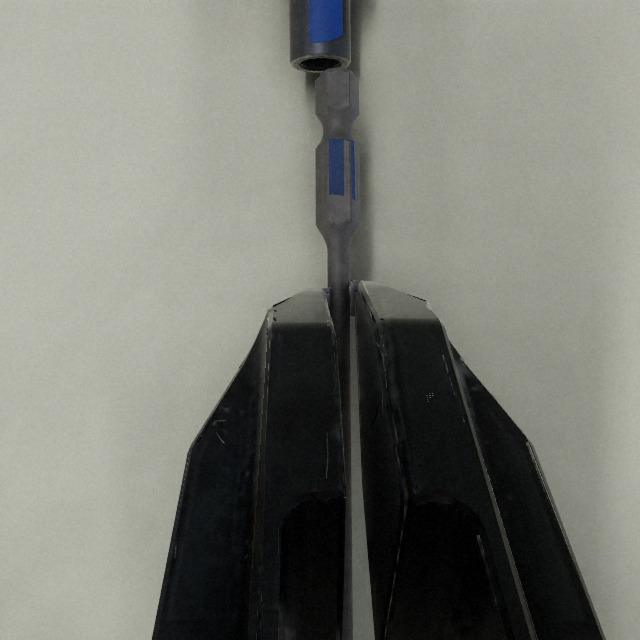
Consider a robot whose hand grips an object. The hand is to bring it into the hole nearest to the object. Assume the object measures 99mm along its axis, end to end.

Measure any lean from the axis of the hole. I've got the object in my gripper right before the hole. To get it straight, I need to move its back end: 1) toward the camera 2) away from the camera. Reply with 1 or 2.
2
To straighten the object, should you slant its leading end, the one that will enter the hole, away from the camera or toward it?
toward
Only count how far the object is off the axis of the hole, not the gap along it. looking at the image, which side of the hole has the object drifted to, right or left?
right
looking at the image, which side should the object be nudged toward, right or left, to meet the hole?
left
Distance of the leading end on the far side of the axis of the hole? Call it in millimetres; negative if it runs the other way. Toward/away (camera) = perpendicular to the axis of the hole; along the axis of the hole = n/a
-5
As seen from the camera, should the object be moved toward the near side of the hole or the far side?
far
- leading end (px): (337,75)
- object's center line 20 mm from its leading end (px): (337,193)
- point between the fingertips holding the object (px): (338,299)
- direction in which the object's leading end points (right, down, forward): [0.00, -0.99, 0.16]
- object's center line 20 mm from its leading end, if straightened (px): (338,199)
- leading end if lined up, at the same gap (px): (320,83)
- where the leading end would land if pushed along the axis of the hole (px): (336,55)
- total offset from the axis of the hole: 6 mm
